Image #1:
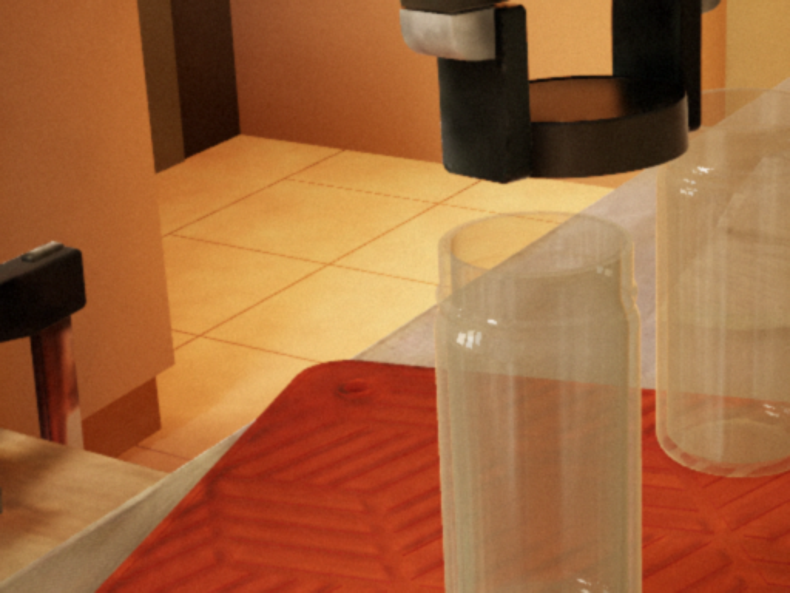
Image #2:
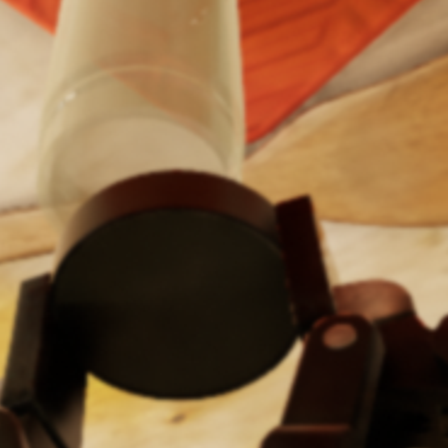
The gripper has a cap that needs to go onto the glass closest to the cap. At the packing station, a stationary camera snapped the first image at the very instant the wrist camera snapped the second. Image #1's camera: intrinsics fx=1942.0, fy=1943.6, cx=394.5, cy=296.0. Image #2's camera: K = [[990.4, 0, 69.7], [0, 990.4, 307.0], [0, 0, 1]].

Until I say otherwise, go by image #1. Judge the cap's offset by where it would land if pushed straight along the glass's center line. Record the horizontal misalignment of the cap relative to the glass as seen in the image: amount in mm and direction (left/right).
9.3 mm right
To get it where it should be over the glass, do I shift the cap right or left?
left
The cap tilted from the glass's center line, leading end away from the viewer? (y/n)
No
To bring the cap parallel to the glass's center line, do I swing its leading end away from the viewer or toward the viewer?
Away
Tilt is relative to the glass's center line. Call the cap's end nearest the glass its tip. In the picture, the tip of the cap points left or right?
right
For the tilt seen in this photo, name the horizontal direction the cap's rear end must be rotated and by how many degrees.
Right, 2°
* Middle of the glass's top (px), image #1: (535, 242)
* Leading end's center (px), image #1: (575, 151)
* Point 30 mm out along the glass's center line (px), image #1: (532, 115)
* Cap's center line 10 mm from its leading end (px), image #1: (572, 107)
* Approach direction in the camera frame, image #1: [0.05, 0.93, 0.36]
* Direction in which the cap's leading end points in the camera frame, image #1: [0.08, 0.95, 0.29]
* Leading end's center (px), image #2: (176, 273)
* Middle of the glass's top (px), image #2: (138, 193)
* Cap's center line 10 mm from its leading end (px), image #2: (175, 305)
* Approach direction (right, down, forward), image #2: [0.09, -0.71, 0.70]
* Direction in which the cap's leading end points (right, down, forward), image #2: [0.09, -0.66, 0.75]
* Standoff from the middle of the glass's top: 21.4 mm
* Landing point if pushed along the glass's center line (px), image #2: (177, 206)
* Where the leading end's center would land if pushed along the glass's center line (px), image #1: (576, 241)
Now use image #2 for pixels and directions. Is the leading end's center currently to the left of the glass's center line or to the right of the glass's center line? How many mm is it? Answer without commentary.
8.7 mm right
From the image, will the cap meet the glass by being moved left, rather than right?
Yes
